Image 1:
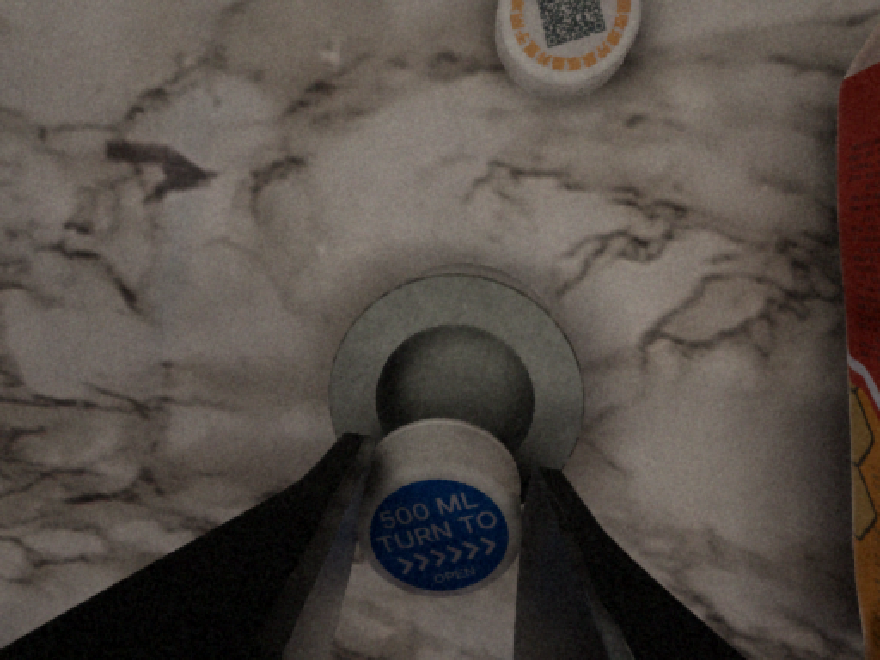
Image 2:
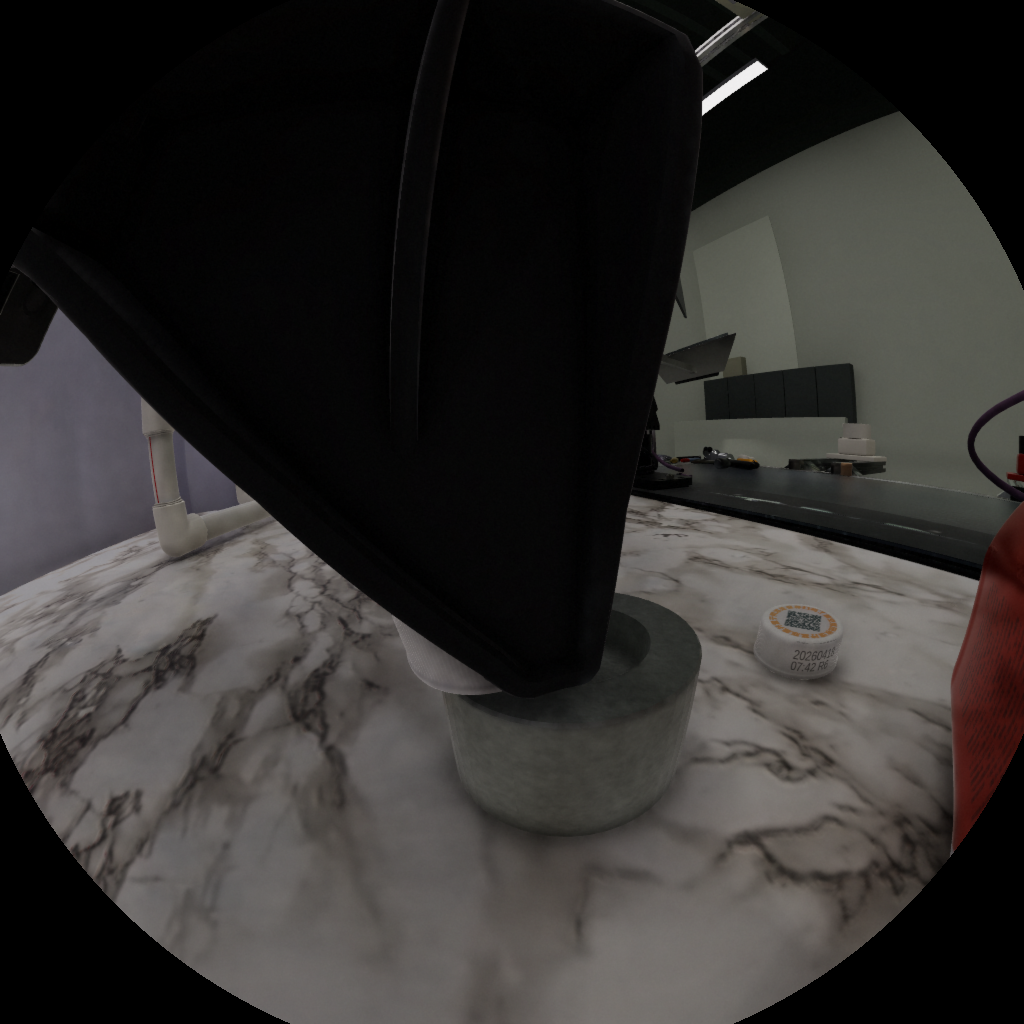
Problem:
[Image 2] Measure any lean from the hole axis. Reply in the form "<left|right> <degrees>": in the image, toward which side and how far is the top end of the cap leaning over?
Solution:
left 8.4

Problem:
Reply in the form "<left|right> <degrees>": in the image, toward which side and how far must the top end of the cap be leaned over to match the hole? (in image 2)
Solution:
right 8.4

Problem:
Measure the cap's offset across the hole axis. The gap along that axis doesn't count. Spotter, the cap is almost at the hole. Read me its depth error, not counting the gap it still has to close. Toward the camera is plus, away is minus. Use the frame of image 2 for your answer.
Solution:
+6.1 mm

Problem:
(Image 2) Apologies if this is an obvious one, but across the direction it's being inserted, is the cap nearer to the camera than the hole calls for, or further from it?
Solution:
nearer

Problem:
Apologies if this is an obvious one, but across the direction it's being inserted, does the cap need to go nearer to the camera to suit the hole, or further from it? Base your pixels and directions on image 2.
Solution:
further

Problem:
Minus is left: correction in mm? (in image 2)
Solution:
14.6 mm

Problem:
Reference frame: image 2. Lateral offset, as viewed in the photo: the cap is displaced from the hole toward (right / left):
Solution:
Left

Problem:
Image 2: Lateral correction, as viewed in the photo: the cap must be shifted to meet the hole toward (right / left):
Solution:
Right

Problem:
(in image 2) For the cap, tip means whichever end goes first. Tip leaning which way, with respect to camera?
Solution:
Away from the camera.

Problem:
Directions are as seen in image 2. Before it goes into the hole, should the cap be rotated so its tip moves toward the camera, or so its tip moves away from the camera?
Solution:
It should be rotated so its tip moves toward the camera.

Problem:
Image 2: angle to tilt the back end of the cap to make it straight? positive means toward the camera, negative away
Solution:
-8.9°
